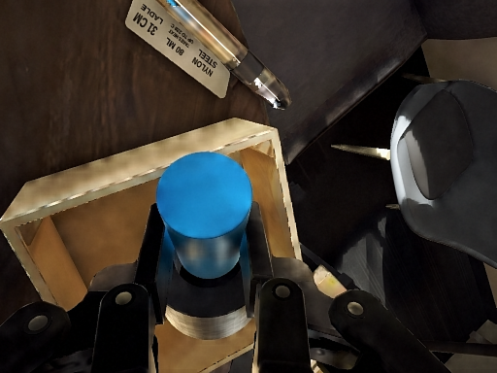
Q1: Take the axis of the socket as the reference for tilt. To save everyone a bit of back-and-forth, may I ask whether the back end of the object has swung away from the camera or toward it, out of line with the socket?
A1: Toward
